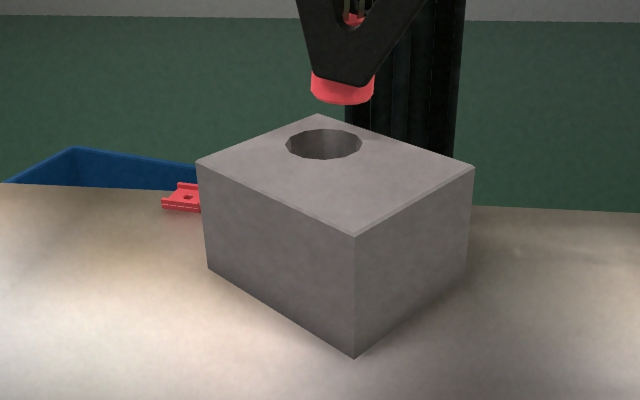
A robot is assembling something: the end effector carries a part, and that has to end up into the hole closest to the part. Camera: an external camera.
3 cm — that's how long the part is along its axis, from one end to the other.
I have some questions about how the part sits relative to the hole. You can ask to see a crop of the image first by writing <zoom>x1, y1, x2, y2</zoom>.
<zoom>230, 0, 490, 260</zoom>
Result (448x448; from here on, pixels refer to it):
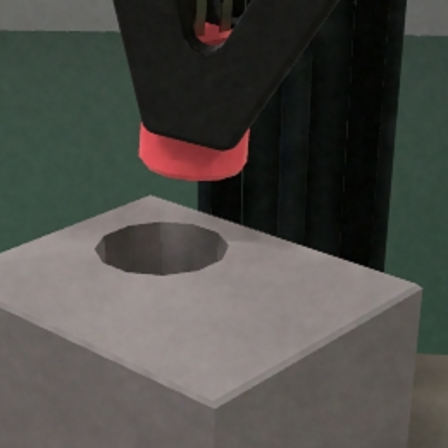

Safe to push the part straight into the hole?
No. Tilt the part's rear end 4° left, pivoting on its bottom. Shift the part 5.2 mm left and 5.1 mm to the near side. Then slide it straight in.

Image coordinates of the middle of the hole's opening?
(161, 247)

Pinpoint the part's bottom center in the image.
(192, 164)

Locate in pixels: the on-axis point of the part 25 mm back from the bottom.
(203, 7)

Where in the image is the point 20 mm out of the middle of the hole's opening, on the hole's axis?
(159, 129)

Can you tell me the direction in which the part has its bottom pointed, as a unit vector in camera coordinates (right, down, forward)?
[-0.05, 0.88, 0.47]

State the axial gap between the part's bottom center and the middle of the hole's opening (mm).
12.4 mm

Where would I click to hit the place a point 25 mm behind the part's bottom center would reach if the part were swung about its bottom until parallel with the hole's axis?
(191, 7)

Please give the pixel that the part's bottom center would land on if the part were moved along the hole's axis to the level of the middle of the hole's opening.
(192, 234)

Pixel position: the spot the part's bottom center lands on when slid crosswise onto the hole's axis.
(160, 175)
